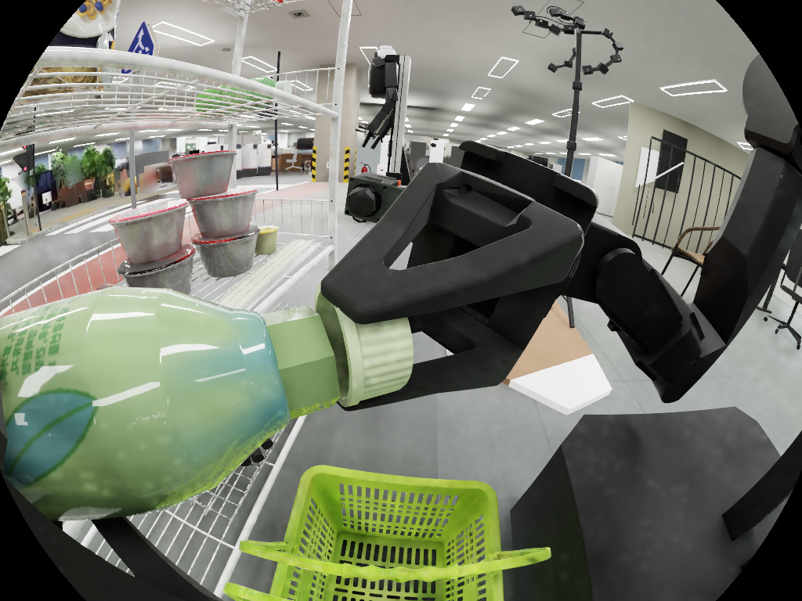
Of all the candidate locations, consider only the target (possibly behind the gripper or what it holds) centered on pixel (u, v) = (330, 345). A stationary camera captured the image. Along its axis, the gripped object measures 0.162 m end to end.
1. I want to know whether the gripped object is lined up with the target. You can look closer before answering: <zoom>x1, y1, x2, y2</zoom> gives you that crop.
<zoom>0, 110, 440, 550</zoom>
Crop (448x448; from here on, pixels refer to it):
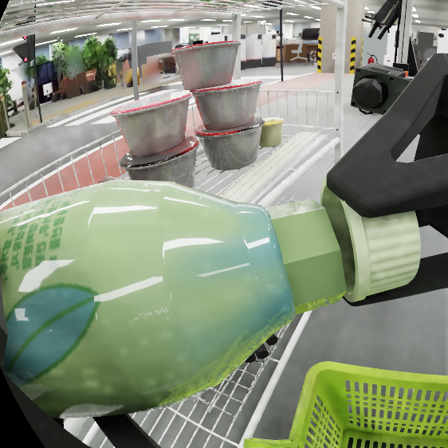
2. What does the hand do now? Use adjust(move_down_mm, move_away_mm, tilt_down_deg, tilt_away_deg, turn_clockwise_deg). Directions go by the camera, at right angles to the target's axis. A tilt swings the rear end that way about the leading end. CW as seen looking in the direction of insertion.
adjust(-2.1, -1.2, -3, 4, 0)
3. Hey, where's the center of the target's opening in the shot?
x=336, y=239
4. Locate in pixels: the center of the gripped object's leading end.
x=325, y=250
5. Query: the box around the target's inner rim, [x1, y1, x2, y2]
[322, 183, 356, 294]
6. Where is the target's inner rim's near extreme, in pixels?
x=351, y=235
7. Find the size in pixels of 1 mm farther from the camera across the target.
0.9
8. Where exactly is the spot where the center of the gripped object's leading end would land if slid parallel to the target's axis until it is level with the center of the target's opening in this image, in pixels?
x=337, y=248
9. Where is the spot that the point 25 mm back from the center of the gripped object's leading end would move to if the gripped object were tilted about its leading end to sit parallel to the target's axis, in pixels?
x=228, y=269
